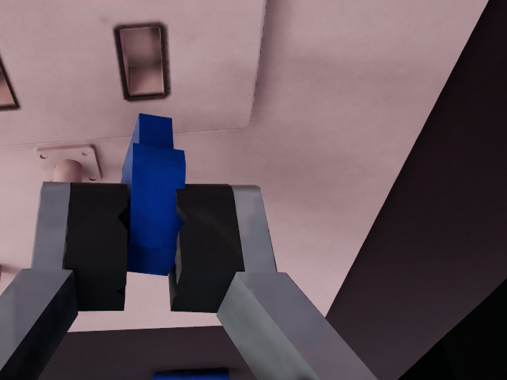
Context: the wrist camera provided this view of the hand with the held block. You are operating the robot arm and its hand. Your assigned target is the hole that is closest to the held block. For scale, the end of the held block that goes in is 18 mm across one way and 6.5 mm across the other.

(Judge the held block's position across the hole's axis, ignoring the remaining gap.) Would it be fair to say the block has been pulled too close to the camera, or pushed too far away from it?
pushed

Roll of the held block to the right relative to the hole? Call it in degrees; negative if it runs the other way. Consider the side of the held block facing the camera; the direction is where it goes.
+16.9

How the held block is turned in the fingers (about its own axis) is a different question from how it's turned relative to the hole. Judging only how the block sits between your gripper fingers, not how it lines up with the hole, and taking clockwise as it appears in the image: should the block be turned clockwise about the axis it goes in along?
No

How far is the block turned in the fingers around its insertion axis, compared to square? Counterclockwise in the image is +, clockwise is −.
-9.0°

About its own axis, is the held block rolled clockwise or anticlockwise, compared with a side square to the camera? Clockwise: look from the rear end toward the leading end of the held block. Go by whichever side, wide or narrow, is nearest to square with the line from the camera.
clockwise

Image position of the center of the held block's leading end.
(145, 144)

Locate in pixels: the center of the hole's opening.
(143, 64)

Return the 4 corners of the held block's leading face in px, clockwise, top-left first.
(138, 112), (172, 117), (151, 172), (121, 169)

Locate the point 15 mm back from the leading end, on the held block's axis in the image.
(147, 208)

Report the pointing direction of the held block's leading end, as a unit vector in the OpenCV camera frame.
[0.01, -0.77, 0.64]

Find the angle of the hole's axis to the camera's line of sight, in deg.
41.7

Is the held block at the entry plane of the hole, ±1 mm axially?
no

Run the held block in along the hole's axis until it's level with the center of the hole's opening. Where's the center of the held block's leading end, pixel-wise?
(142, 75)

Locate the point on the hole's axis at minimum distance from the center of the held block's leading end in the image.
(145, 135)

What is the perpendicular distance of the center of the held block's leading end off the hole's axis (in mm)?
3.0
